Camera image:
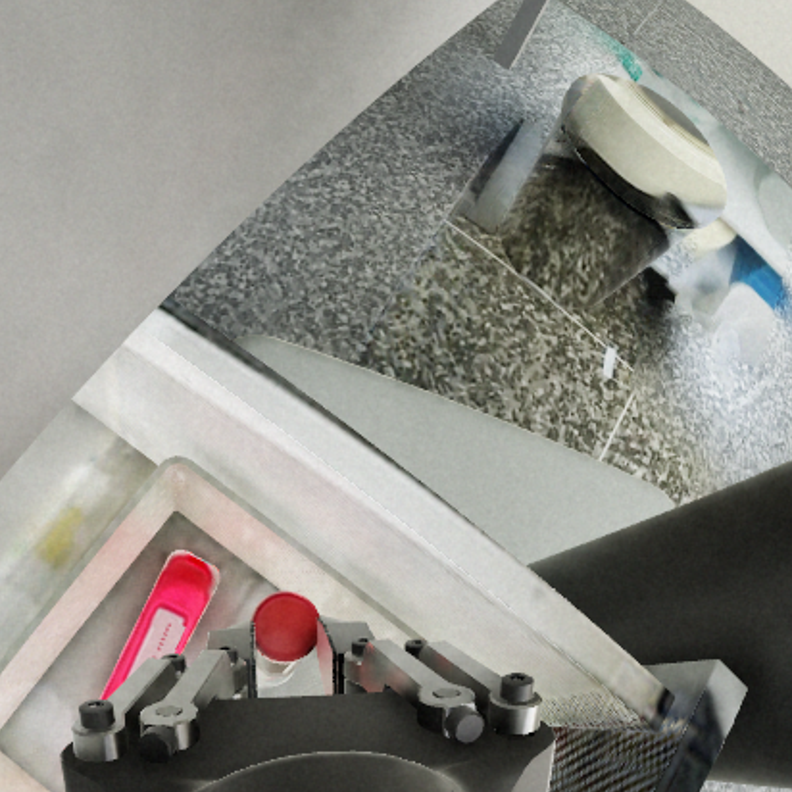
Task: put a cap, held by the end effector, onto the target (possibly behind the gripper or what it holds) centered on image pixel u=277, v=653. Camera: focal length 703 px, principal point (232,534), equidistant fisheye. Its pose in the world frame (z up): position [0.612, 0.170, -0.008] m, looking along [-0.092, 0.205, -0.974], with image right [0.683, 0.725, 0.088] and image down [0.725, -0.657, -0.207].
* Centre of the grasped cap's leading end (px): (284,629)
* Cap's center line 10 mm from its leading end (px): (285,627)
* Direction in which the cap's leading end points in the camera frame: [0.04, 0.22, 0.97]
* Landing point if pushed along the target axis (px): (278,632)
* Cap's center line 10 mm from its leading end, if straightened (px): (289,627)

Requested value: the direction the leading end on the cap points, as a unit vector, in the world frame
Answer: [0.10, 0.08, -0.99]

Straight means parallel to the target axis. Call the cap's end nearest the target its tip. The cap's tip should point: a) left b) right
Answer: a

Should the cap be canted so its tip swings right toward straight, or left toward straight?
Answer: Left

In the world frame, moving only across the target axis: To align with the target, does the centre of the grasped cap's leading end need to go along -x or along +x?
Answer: +x

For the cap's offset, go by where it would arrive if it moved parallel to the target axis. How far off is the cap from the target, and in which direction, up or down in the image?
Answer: 7.4 mm up

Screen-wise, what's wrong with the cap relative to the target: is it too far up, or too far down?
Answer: It's too far up on the screen.
